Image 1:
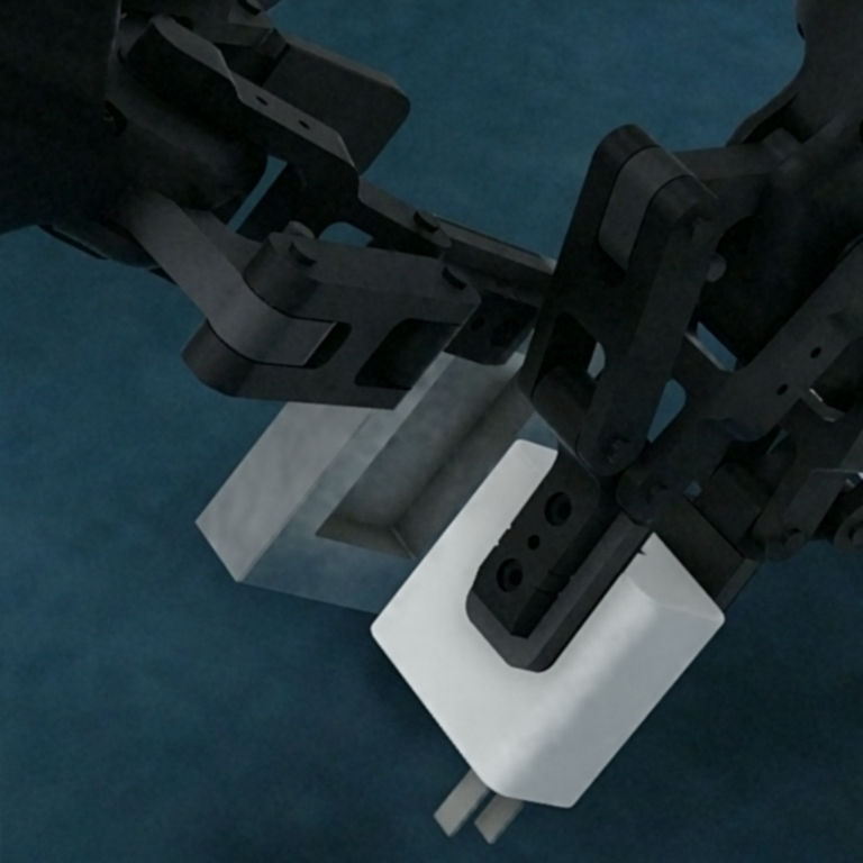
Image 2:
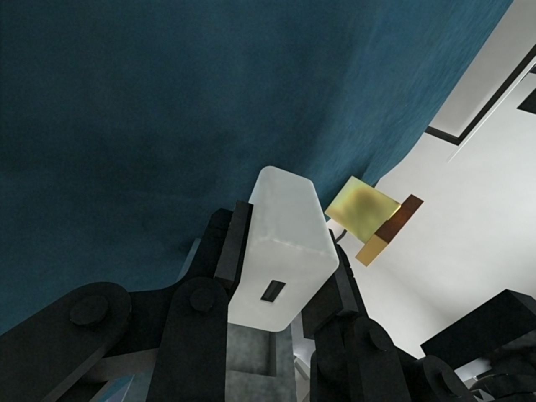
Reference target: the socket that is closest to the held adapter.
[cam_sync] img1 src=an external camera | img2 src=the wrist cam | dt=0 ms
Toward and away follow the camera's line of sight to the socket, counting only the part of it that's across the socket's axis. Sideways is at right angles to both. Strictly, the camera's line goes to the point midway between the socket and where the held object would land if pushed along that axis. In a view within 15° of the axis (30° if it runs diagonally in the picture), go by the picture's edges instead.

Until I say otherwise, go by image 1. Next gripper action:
Shift the held adapter 0.0051 m right and 0.0053 m to the near side. Then guide it straight in.
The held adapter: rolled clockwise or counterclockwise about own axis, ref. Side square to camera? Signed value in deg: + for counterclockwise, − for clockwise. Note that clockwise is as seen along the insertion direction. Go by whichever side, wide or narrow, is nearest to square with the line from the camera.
22
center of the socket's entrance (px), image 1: (441, 452)
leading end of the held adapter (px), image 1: (478, 541)
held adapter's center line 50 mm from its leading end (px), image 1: (612, 708)
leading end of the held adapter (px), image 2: (254, 276)
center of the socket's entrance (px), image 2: (247, 310)
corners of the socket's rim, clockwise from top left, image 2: (227, 263), (274, 275), (276, 377), (203, 365)
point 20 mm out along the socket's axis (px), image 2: (259, 288)
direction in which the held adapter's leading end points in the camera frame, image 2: [-0.35, 0.78, 0.52]
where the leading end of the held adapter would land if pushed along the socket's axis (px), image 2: (243, 297)
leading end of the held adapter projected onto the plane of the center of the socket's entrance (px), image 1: (430, 479)
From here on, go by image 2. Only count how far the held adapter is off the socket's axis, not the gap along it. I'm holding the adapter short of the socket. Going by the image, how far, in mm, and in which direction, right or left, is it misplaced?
5.1 mm, left
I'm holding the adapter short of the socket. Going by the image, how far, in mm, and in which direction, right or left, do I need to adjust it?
5.1 mm, right
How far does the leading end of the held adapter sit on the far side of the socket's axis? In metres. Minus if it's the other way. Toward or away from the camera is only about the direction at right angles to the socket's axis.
0.0053
